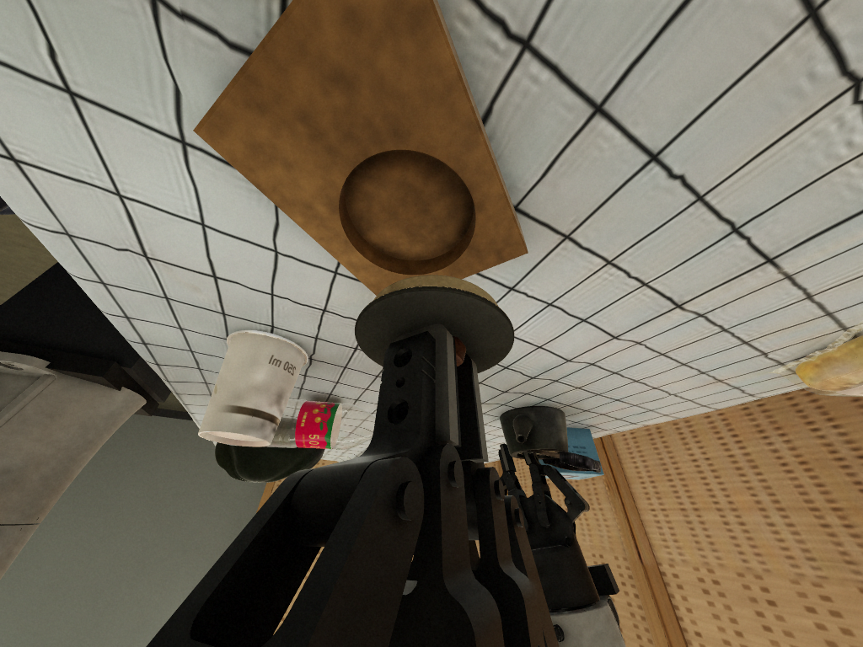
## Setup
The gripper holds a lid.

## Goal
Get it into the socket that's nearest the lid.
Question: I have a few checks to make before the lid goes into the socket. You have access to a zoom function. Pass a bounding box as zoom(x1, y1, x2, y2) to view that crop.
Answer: zoom(220, 50, 590, 420)
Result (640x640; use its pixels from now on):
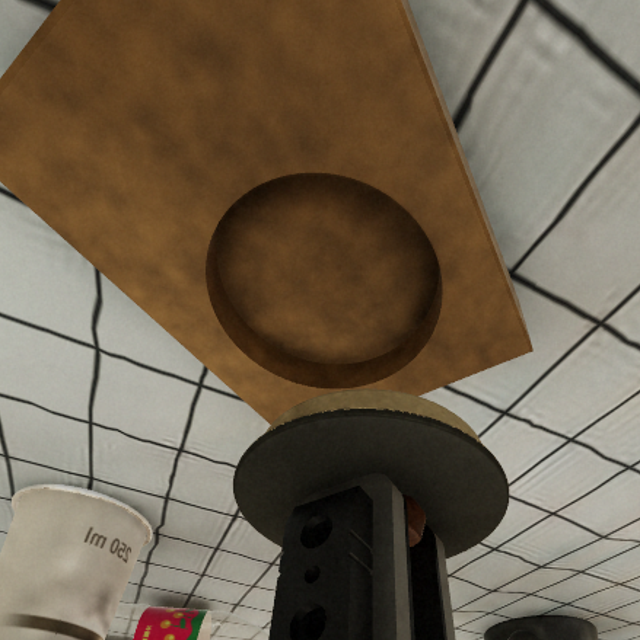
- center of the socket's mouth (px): [325, 303]
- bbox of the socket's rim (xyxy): [205, 172, 441, 389]
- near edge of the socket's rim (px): [328, 173]
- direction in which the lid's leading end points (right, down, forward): [0.05, -0.79, 0.61]
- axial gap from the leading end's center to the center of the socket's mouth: 43.1 mm
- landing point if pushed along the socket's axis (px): [375, 353]
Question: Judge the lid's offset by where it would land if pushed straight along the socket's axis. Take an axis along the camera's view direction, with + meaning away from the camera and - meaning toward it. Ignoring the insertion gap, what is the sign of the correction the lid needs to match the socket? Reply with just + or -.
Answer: -
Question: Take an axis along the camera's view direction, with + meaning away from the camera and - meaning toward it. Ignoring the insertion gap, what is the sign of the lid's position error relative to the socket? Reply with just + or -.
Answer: +
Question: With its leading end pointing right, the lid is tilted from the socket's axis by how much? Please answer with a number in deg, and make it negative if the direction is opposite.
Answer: +1
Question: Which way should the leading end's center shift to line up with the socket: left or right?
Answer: left
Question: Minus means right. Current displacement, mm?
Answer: -15.0 mm
